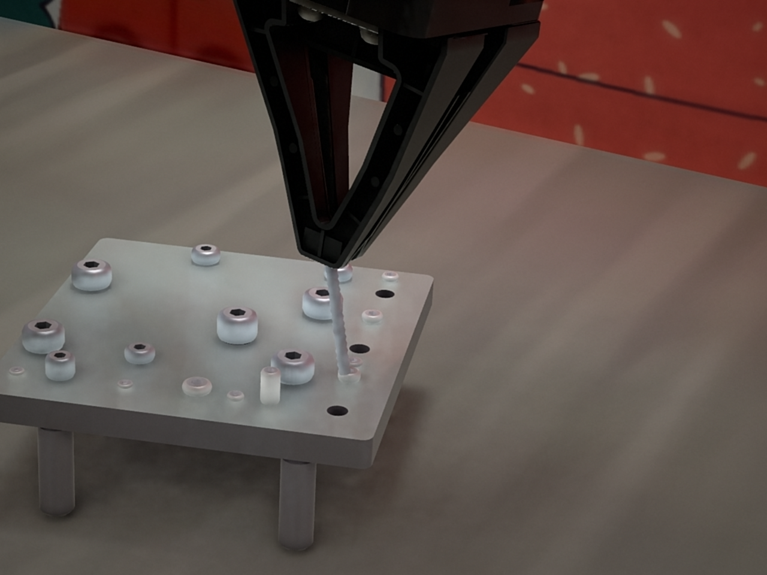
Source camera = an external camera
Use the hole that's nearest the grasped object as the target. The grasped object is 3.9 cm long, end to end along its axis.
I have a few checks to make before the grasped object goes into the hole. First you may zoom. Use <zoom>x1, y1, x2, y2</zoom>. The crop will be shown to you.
<zoom>230, 210, 460, 440</zoom>
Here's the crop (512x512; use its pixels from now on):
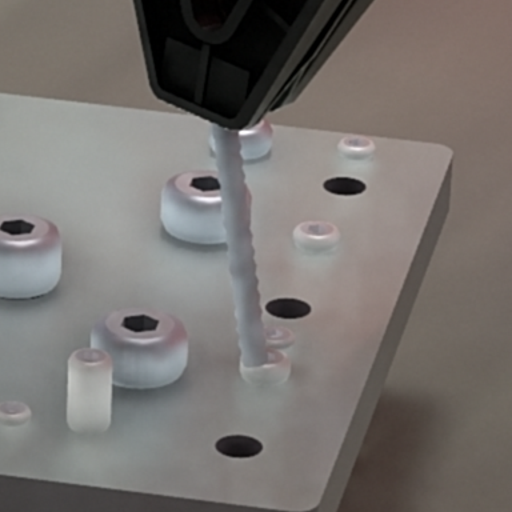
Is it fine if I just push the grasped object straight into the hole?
No. Tilt the grasped object's upper end 9.8° to the right and 16.4° nearer to the camera, pivoting on its leading end. Move the grasped object 1.5 mm to the left and 1.3 mm further from the camera. Then push it straight in.
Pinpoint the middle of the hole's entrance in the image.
[239, 446]
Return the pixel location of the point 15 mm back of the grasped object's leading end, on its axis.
[240, 246]
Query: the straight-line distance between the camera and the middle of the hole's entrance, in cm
51.2 cm
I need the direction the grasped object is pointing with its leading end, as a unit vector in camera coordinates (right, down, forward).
[0.12, 0.98, 0.14]
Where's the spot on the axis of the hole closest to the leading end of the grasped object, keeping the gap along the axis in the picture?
[243, 359]
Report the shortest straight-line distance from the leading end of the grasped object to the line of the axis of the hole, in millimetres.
2.0 mm
